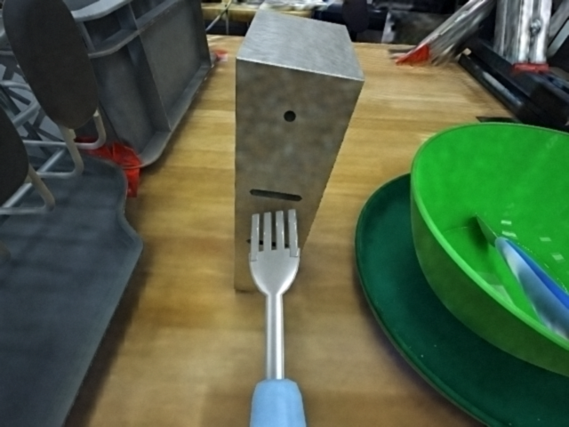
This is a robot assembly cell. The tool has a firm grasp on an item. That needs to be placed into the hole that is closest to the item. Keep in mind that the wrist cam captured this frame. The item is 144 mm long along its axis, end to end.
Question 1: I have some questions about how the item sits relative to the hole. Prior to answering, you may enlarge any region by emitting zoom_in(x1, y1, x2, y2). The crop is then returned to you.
zoom_in(90, 107, 410, 427)
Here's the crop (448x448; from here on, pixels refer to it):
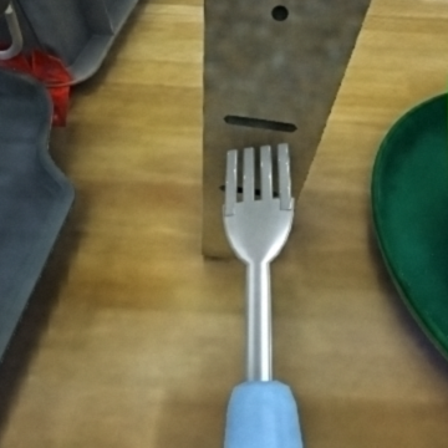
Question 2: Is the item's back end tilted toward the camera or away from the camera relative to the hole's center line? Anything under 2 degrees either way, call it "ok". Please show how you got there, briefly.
If it were straight, the item would be seen about 49° from end-on
It's seen about 59° from end-on
Its back end leans 59 - 49 = 10° away from the camera, so its leading end points toward the camera
=> Away
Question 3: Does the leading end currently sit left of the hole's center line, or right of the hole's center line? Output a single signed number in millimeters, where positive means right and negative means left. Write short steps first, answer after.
Leading end at (257, 147), hole at (260, 123)
Gap along the axis ≈ 3.9 mm
Pushed straight in, it lands at (258, 137)
Its miss has a component of 0.8 px left
Scale that way ≈ 3.55 px/mm
Offset = 0.8 / 3.55 = 0.2 mm
=> -0.2
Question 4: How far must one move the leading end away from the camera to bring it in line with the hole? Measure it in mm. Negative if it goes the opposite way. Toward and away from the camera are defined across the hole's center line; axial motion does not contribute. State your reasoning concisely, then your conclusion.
Leading end at (257, 147), hole at (260, 123)
Gap along the axis ≈ 3.9 mm
Pushed straight in, it lands at (258, 137)
Its miss has a component of 13.3 px away from the camera
Scale that way ≈ 2.46 px/mm
Offset = 13.3 / 2.46 = 5.4 mm
=> -5.4
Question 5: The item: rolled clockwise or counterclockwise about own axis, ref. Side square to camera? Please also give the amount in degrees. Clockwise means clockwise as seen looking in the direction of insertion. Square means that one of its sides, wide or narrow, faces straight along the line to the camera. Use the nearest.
Counterclockwise, 13 degrees
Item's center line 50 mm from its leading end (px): (259, 349)
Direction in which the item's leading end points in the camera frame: [-0.03, -0.86, 0.52]
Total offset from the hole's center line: 5.4 mm
